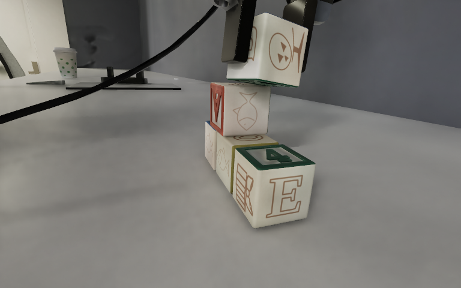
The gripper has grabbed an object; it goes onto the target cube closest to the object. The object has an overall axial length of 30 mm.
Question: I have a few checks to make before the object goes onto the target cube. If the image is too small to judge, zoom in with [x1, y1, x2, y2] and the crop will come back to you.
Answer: [140, 0, 350, 210]
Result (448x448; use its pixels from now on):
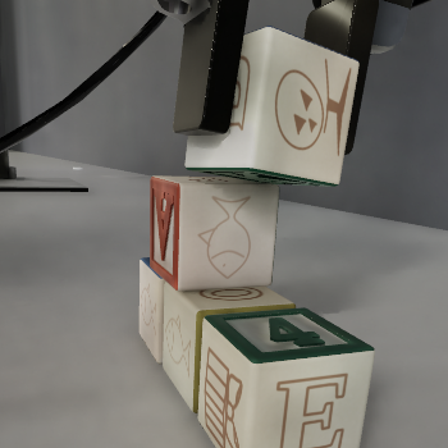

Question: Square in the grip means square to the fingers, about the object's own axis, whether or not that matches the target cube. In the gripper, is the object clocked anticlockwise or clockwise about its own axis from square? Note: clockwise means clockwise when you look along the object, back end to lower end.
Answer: anticlockwise

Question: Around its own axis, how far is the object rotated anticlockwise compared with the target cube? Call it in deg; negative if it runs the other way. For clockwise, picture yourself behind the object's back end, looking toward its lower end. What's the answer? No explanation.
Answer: 11.7

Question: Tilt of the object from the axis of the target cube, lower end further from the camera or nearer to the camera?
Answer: nearer

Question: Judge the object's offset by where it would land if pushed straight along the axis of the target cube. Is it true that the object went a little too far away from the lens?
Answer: Yes

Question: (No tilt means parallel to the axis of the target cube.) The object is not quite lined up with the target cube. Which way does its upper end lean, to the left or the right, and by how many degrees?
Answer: To the right, 4.1°

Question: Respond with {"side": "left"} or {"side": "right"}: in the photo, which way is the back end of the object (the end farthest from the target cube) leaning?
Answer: {"side": "right"}
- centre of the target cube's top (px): [237, 298]
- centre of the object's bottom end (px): [259, 178]
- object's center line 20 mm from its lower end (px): [270, 98]
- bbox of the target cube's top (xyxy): [177, 287, 298, 310]
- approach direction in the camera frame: [-0.04, 0.95, 0.31]
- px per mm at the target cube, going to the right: 3.6
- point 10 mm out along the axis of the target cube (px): [239, 263]
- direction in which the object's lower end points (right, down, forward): [-0.12, 0.97, 0.19]
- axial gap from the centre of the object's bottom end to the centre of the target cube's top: 32.6 mm
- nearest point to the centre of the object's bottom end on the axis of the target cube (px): [245, 178]
